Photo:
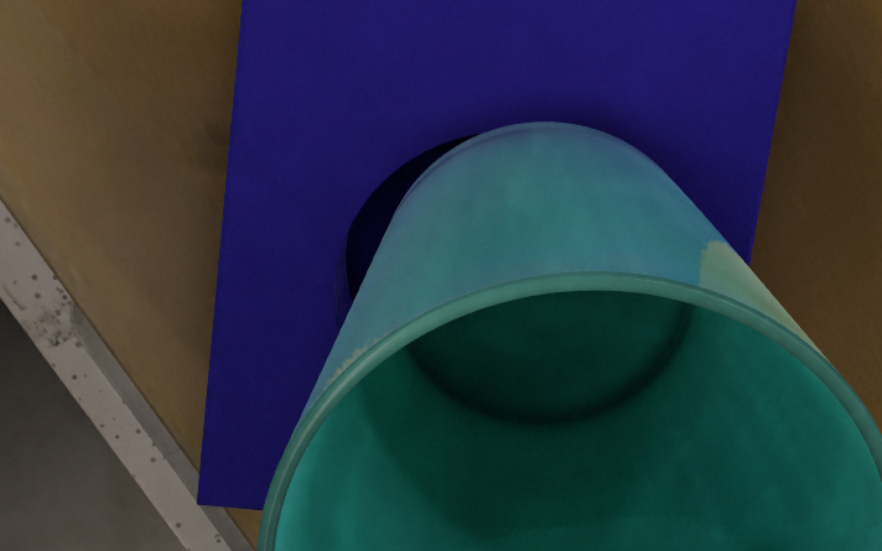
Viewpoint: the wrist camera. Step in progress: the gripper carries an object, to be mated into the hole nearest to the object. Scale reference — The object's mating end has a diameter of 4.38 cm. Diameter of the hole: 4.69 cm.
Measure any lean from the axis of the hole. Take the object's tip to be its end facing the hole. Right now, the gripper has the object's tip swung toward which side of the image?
Right

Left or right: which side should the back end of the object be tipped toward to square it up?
Right

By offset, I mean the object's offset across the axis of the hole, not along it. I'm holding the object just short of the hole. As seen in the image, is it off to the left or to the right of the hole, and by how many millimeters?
To the right, 5.4 mm

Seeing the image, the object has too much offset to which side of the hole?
The right

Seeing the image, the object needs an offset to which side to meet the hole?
The left

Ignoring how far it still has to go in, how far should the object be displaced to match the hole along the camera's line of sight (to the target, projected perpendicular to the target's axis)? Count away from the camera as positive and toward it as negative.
+4.5 mm
